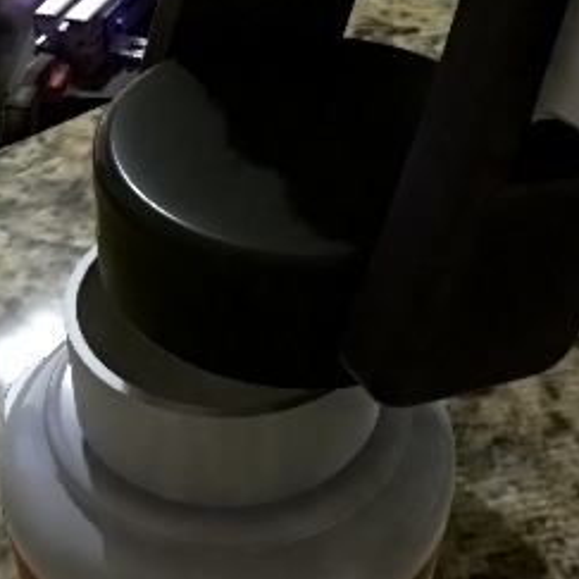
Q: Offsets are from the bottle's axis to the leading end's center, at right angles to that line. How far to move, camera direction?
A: 4.5 mm toward the camera.
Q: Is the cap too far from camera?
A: Yes
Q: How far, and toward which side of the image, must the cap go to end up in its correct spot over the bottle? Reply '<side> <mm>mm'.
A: left 7.2mm
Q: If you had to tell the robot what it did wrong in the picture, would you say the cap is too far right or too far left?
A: I'd say it's too far right.
